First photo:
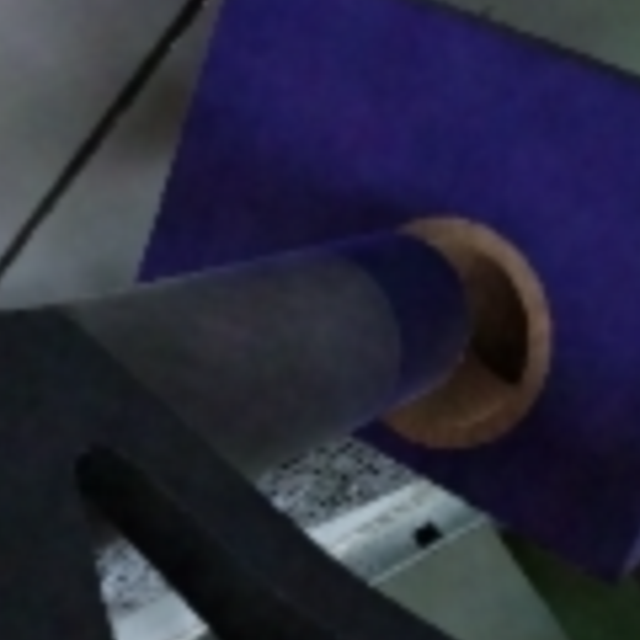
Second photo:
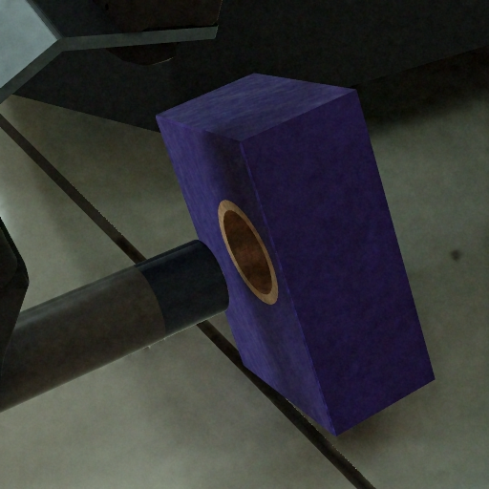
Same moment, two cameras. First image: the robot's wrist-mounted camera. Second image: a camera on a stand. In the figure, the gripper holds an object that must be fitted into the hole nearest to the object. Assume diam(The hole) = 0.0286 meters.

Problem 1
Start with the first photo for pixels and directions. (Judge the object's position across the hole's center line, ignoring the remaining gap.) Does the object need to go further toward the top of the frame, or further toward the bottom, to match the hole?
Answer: Further toward the bottom

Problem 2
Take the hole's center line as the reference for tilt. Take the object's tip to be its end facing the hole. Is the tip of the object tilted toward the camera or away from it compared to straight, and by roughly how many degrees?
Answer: Away from the camera, 2°

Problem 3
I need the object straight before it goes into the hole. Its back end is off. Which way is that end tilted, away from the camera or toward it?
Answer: Toward the camera.

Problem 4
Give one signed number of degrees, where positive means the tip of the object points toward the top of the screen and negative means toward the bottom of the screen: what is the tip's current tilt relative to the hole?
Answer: 4
